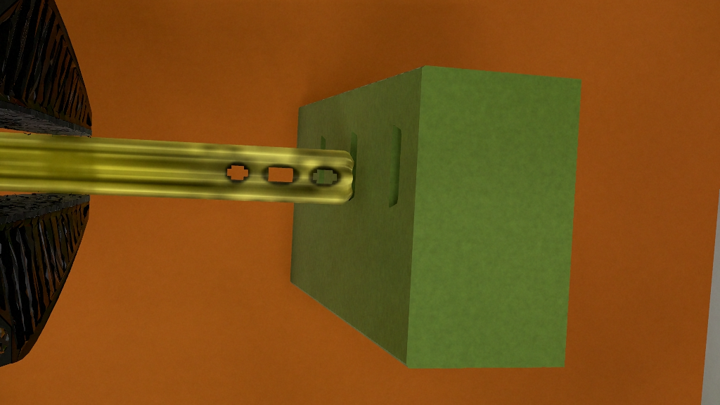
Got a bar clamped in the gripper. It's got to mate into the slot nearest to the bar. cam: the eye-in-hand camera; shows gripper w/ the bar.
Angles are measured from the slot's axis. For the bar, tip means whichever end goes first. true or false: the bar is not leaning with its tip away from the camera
true
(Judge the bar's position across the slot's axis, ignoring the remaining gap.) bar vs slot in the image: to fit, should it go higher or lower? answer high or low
high
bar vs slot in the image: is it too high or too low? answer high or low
low
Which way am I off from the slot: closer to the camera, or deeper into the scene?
Closer to the camera.
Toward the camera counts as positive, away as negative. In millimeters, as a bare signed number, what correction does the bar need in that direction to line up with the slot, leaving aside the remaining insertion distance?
-10
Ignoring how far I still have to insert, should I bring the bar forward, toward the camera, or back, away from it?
I should bring it back.
